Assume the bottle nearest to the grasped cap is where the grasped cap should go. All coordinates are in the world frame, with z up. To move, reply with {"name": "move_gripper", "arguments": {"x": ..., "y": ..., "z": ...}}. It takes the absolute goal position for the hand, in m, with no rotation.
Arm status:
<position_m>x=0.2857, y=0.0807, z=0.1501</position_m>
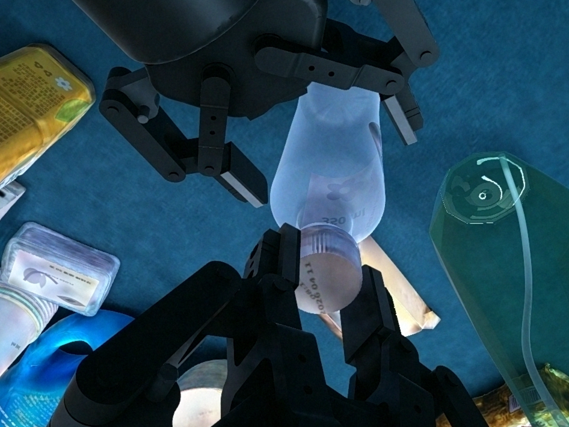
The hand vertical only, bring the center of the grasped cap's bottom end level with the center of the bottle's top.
{"name": "move_gripper", "arguments": {"x": 0.2857, "y": 0.0807, "z": 0.1443}}
